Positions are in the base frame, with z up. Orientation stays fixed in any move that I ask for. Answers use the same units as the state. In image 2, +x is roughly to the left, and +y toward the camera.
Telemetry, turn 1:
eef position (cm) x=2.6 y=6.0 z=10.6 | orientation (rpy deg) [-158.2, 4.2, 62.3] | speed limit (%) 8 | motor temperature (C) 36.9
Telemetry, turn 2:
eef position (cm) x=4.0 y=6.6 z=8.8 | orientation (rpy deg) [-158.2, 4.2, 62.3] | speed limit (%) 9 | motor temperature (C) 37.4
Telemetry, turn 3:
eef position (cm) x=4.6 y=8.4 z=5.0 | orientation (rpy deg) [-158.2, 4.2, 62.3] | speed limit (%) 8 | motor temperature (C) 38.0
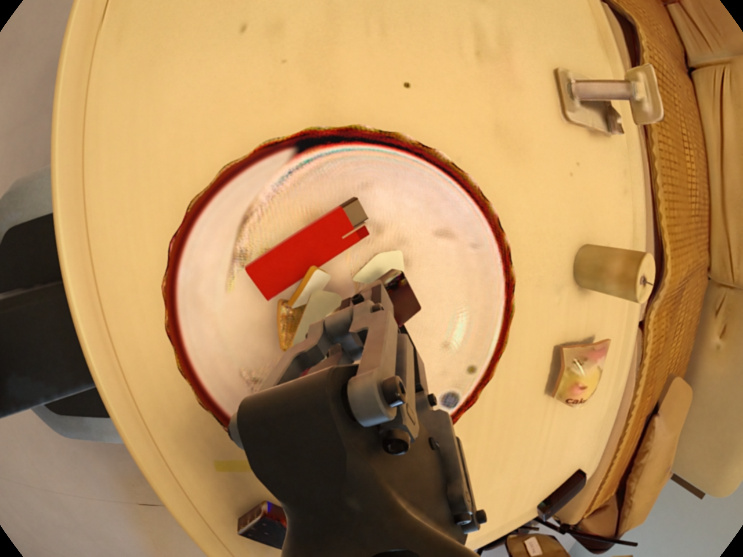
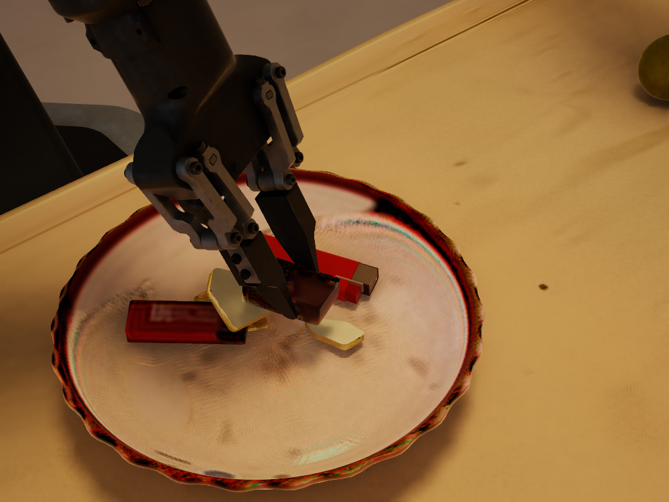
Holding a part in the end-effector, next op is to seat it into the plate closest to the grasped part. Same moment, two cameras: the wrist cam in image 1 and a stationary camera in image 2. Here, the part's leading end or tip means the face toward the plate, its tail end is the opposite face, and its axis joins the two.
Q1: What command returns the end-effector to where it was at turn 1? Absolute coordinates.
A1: x=2.6 y=6.0 z=10.6

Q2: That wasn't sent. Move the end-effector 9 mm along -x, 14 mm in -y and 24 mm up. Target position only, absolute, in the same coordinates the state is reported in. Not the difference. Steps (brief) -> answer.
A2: Now at x=4.6 y=8.4 z=5.0
Move by x=-0.9 y=-1.4 z=2.4
x: 4.6 - 0.9 = 3.7
y: 8.4 - 1.4 = 7.0
z: 5.0 + 2.4 = 7.4
=> x=3.7 y=7.0 z=7.4

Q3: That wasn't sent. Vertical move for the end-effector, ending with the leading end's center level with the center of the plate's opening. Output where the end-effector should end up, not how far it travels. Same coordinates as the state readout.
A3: x=4.6 y=8.4 z=4.6
